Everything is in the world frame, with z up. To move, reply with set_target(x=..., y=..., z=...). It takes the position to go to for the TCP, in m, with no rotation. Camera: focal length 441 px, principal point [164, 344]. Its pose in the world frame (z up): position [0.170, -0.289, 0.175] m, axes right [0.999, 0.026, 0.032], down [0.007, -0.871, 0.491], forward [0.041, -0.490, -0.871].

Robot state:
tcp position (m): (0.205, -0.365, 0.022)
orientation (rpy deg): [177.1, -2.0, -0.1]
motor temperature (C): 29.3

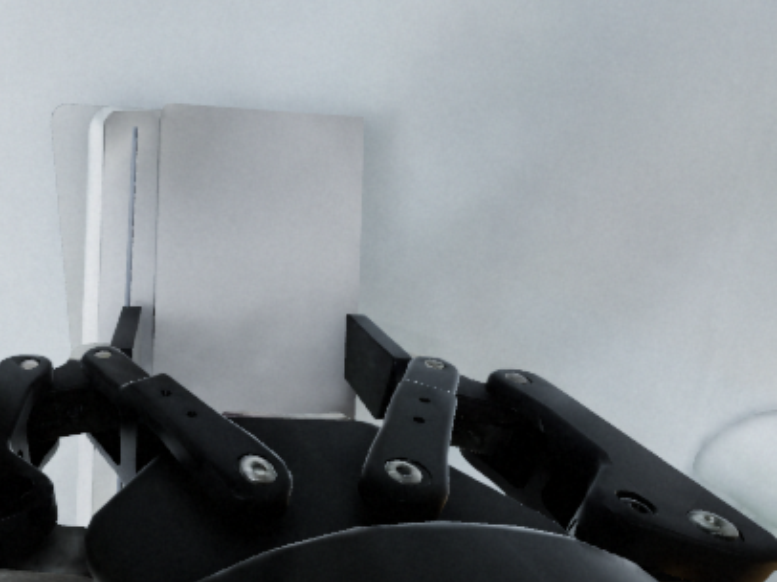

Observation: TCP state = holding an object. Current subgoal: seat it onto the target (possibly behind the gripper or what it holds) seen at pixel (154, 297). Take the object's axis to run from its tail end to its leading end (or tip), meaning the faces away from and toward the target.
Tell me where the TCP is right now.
(0.205, -0.365, 0.022)
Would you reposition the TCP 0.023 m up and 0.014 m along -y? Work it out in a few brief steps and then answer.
Now at (0.205, -0.365, 0.022)
Move by (0.000, -0.014, 0.023)
x: 0.205 + 0.000 = 0.205
y: -0.365 - 0.014 = -0.379
z: 0.022 + 0.023 = 0.045
So: set_target(x=0.205, y=-0.379, z=0.045)
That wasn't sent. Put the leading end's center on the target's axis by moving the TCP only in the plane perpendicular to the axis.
set_target(x=0.184, y=-0.371, z=0.022)
